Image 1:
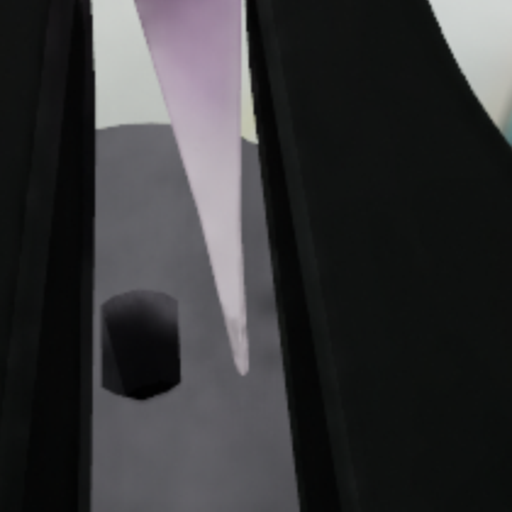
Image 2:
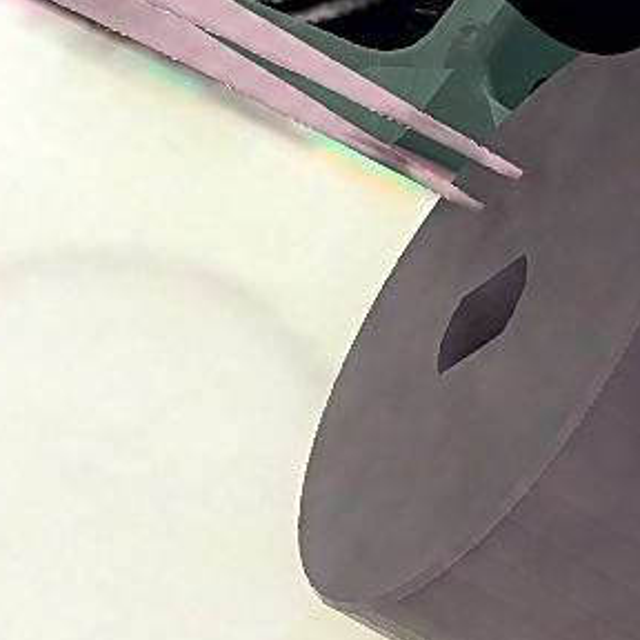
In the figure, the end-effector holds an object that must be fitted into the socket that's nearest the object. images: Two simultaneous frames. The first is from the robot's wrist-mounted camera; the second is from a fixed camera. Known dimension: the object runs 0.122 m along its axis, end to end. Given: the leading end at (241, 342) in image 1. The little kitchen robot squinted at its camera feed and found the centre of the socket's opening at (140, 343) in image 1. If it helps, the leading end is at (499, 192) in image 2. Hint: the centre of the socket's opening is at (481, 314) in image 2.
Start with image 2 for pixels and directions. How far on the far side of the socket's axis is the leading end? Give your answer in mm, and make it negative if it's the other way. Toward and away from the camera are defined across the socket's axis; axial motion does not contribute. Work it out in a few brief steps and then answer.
Image 2: leading end at (499, 192), socket at (481, 314)
Image 1: leading end at (241, 342), socket at (140, 343)
Let g be the gap along the axis, d the offset away from image 2's camera, and s the offset downward in image 2
s ≈ -7.6 mm
In image 2 it looks 3.3 mm out along the axis: 0.94 g + 0.35 d + 0.01 s = 3.3
In image 1 it looks 8.2 mm across the axis (right is positive): 0.78 d - 0.63 s = 8.2
Solving: g = 2.0 mm, d = 4.4 mm
Answer: 4.4
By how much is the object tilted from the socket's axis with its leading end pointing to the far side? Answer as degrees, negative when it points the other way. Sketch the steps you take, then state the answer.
If it were straight, the object would be seen about 71° from end-on
It's seen about 74° from end-on
Its back end leans 74 - 71 = 3° to the far side, so its leading end points to the near side
Answer: -3
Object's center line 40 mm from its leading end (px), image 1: (197, 48)
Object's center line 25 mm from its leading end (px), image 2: (181, 16)
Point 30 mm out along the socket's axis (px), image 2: (103, 89)
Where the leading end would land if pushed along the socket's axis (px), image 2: (522, 206)
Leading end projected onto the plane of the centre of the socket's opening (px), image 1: (242, 353)
